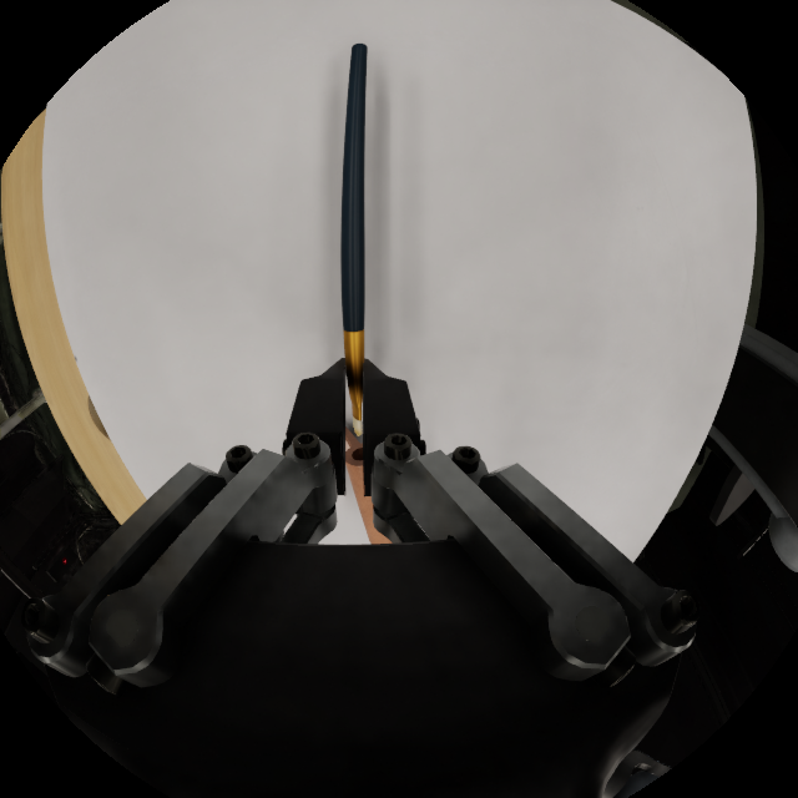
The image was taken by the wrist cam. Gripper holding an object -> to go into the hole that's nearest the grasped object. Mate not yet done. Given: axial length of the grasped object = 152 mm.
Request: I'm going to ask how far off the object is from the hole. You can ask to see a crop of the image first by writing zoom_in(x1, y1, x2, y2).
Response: zoom_in(300, 350, 430, 480)
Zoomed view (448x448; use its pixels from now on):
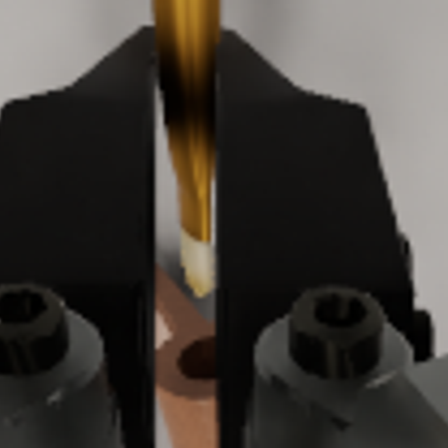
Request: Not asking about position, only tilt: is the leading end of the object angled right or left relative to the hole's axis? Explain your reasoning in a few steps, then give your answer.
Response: Leading end at (199, 294)
30 mm back along its center line: (188, 56)
If it were straight, that would be at (147, 62)
The difference has a component of 41.6 px right
At about 9.5 px/mm, that's 41.6 / 9.5 = 4.4 mm
Its tail end leans asin(4.4 / 30) = 8° that way, so its leading end points left
Answer: left
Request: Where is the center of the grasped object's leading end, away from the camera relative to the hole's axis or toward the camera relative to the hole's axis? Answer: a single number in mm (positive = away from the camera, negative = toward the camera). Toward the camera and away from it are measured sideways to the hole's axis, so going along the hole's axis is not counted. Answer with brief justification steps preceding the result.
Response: Leading end at (199, 294), hole at (211, 357)
Gap along the axis ≈ 8.3 mm
Pushed straight in, it lands at (211, 348)
Its miss has a component of 8.9 px away from the camera
Scale that way ≈ 5.0 px/mm
Offset = 8.9 / 5.0 = 1.8 mm
Answer: 1.8
